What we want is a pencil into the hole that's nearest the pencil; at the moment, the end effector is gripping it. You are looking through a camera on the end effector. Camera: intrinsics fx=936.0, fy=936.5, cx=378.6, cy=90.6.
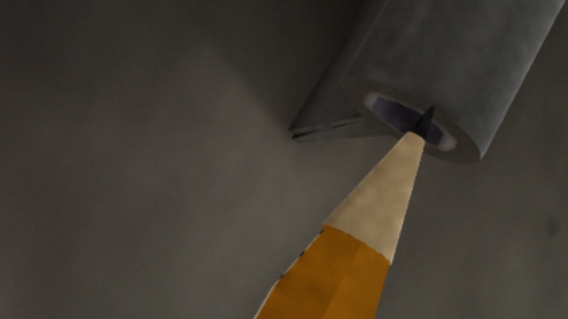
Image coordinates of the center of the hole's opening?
(409, 122)
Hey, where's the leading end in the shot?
(433, 107)
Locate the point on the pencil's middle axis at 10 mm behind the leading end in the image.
(363, 231)
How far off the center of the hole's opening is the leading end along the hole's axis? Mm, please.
1.0 mm
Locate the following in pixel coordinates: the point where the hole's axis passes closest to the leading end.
(403, 132)
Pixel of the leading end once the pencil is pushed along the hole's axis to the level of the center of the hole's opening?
(439, 95)
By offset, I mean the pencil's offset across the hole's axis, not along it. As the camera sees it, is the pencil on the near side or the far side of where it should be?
the near side
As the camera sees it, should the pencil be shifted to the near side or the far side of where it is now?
the far side
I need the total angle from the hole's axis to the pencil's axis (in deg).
0
